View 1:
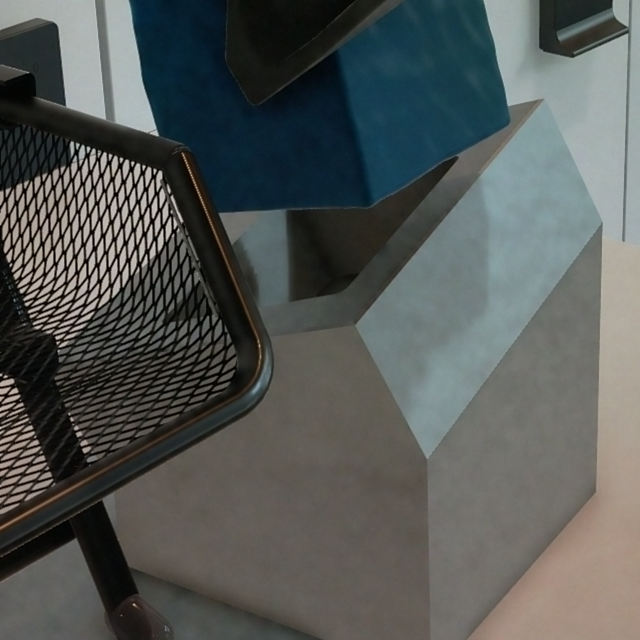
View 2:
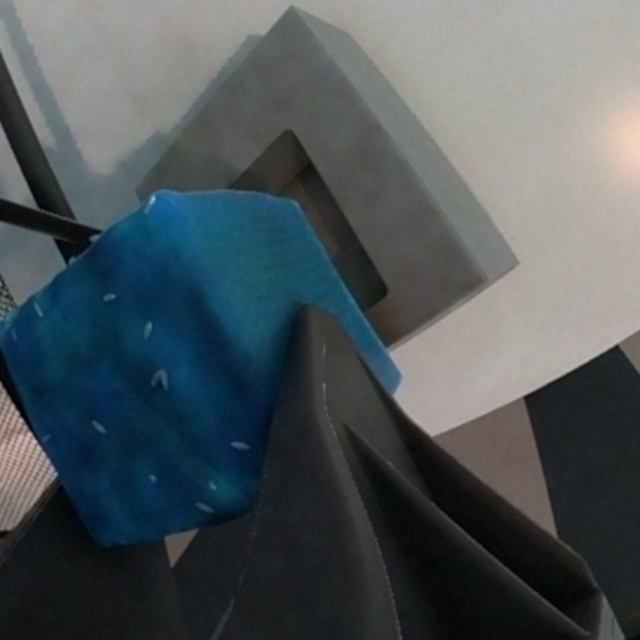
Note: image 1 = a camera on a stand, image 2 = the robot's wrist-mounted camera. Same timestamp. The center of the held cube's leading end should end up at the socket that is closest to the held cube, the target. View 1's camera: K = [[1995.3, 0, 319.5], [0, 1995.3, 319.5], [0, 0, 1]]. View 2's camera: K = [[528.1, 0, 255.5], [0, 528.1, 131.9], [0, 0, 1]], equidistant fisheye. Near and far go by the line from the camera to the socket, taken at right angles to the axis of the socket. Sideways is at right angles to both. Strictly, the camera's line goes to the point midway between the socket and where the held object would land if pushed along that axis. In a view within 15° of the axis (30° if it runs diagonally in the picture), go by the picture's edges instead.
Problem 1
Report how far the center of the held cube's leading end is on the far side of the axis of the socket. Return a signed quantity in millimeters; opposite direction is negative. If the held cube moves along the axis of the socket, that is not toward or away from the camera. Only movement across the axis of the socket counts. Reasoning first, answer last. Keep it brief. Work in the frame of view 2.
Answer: View 2: leading end at [259, 339], socket at [268, 262]
View 1: leading end at [344, 168], socket at [310, 238]
Let g be the gap along the axis, d the offset away from view 2's camera, and s the offset downward in view 2
s ≈ 21.9 mm
In view 2 it looks 4.7 mm out along the axis: 0.64 g + 0.76 d - 0.08 s = 4.7
In view 1 it looks 10.6 mm out along the axis: 0.94 g - 0.14 d - 0.31 s = 10.6
Solving: g = 17.6 mm, d = -6.3 mm
Final answer: -6.3

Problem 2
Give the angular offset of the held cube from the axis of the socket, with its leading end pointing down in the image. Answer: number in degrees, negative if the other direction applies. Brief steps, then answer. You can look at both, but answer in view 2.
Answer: Leading end at [259, 339]
50 mm back along its center line: [145, 386]
If it were straight, that would be at [106, 374]
The difference has a component of 13.0 px down in the image
At about 4.74 px/mm, that's 13.0 / 4.74 = 2.7 mm
Its back end leans asin(2.7 / 50) = 3° that way, so its leading end points up in the image
Final answer: -3

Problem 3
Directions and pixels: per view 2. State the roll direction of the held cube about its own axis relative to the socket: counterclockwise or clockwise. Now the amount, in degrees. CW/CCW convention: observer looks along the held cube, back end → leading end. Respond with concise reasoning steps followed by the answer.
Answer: Across its leading end, its midline runs from [211, 250] to [311, 428]
Matched to the socket, that would run from [207, 252] to [315, 426]
So it's rolled about 3° clockwise
Final answer: 3° clockwise

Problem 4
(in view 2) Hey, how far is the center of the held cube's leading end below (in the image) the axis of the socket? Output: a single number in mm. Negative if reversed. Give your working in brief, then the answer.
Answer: Leading end at [259, 339], socket at [268, 262]
Gap along the axis ≈ 17.5 mm
Pushed straight in, it lands at [297, 328]
Its miss has a component of 70.6 px down in the image
Scale that way ≈ 3.22 px/mm
Offset = 70.6 / 3.22 = 21.9 mm
Final answer: 21.9

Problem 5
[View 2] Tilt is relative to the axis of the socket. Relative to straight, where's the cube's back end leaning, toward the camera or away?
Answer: It's leaning toward the camera.

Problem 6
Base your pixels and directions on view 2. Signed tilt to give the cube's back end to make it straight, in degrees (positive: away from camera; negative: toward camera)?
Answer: +14°
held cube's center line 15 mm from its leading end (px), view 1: [330, 107]
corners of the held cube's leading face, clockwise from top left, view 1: [172, 214], [325, 130], [516, 122], [368, 213]
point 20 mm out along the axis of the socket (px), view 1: [273, 170]
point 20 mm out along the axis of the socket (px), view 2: [223, 267]
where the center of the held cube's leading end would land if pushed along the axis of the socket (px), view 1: [377, 230]

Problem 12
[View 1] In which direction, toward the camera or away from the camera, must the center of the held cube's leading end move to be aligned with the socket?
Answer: away

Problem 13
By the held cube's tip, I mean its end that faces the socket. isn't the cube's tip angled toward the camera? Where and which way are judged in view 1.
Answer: yes

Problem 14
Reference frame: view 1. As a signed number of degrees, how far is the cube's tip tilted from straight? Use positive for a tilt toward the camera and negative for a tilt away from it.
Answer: +3°
